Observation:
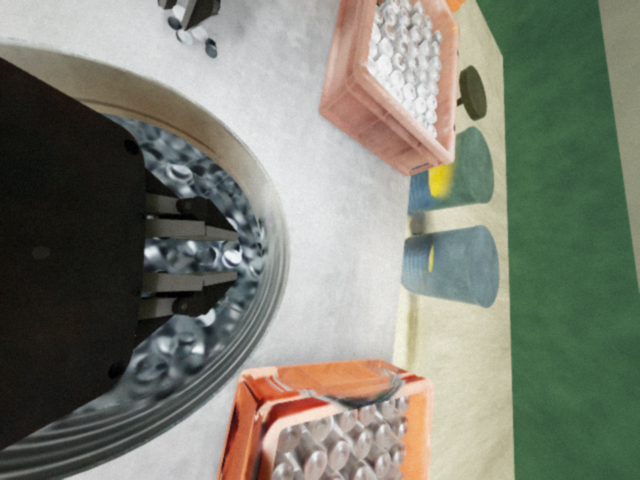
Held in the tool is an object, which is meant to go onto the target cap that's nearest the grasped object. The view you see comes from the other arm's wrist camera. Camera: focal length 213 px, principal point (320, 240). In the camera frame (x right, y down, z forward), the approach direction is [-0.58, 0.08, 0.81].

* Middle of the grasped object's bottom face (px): (181, 14)
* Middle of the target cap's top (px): (184, 36)
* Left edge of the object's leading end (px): (172, 9)
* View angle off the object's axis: 50 degrees
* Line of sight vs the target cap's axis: 43 degrees
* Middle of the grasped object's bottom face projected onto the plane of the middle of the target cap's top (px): (181, 30)
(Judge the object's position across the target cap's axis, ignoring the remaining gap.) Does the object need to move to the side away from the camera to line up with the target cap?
No
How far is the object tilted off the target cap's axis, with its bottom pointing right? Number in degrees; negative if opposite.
-3
